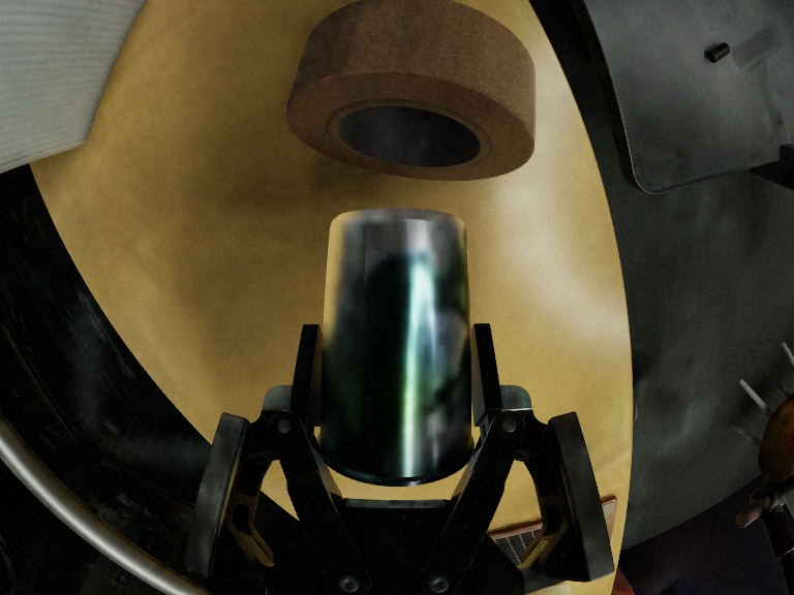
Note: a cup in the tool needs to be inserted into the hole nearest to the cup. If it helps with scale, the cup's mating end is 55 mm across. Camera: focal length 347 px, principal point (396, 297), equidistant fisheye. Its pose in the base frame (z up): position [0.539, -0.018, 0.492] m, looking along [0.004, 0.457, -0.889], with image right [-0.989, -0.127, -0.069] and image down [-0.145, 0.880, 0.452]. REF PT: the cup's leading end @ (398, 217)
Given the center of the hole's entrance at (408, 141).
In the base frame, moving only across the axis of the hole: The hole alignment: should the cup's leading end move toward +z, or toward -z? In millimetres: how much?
0 mm
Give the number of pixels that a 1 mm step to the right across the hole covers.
2.5
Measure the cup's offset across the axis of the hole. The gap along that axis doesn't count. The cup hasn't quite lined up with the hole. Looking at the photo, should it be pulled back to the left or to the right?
It should be pulled back to the left.
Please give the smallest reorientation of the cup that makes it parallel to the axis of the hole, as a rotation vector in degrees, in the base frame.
[3, 3, -7]
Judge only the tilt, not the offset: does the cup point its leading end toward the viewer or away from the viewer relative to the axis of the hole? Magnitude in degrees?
3° toward
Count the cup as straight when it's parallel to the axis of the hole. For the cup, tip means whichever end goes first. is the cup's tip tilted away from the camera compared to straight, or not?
no
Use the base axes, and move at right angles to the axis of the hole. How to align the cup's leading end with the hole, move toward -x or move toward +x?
+x
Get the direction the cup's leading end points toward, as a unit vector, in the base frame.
[0.13, -0.92, -0.38]
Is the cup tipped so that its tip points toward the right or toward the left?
Its tip points toward the left.
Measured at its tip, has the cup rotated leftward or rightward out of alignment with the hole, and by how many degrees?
Leftward, 8°
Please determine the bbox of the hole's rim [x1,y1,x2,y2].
[337, 106, 480, 167]
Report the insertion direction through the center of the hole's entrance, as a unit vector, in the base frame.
[0.00, -0.90, -0.43]
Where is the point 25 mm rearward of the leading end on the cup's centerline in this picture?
(397, 282)
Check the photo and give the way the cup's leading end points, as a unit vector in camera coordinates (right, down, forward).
[0.01, -1.00, -0.08]
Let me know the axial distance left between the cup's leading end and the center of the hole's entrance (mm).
32
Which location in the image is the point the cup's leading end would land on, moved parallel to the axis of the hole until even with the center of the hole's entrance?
(409, 141)
